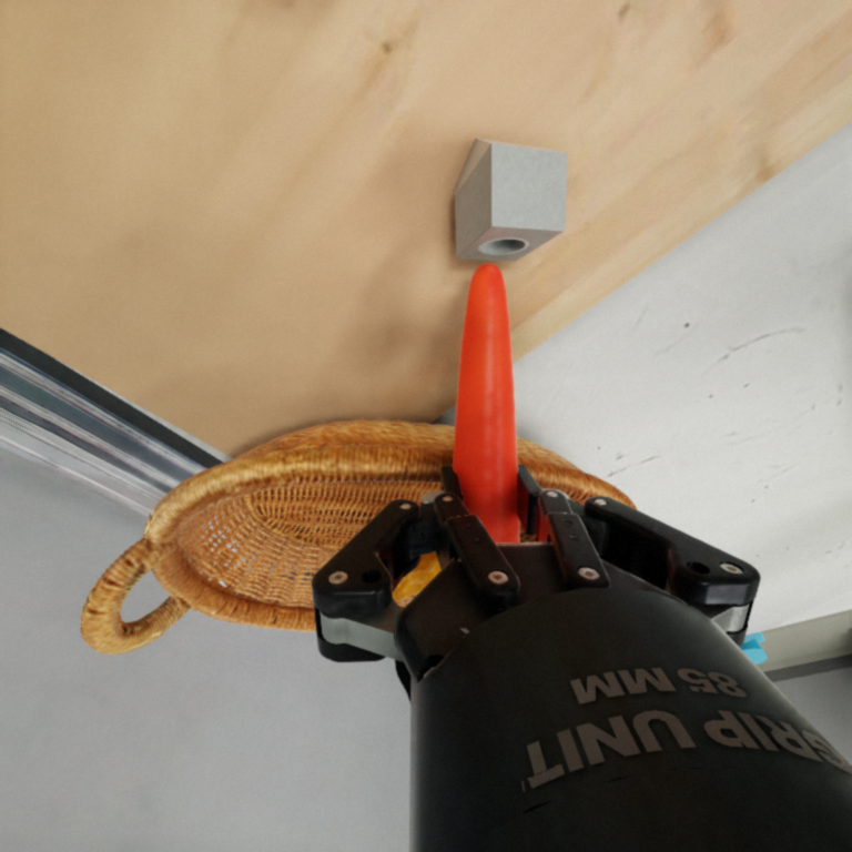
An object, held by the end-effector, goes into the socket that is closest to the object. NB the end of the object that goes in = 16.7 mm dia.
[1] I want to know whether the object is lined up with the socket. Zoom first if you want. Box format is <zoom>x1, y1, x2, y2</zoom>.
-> <zoom>380, 210, 580, 410</zoom>
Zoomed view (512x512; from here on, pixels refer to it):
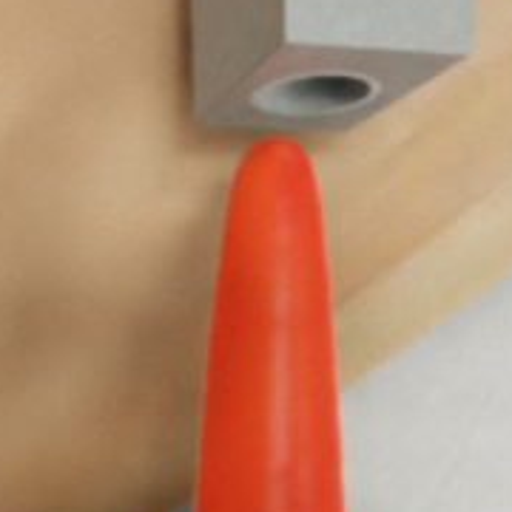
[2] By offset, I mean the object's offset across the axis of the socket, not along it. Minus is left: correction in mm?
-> 7.3 mm
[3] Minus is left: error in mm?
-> -7.3 mm
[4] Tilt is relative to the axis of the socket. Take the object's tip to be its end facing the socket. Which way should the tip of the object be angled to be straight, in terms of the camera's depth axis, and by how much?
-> Away from the camera, 7°
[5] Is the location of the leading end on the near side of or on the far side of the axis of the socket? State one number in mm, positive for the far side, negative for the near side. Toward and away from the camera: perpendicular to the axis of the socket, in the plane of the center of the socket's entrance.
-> 2.5
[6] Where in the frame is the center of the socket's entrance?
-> (315, 95)
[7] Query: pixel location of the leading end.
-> (273, 136)
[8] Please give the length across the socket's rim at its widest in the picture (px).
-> 111
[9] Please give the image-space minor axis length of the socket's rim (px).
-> 35
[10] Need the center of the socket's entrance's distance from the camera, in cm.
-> 19.1 cm
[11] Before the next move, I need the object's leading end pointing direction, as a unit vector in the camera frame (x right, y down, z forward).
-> [-0.05, -0.96, -0.26]
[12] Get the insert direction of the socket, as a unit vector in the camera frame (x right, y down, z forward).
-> [-0.03, -0.99, -0.14]
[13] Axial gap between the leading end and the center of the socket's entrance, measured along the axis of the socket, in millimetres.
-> 5.8 mm
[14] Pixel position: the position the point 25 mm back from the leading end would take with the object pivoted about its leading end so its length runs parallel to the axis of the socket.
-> (274, 277)
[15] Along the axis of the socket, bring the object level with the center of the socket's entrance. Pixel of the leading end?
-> (273, 103)
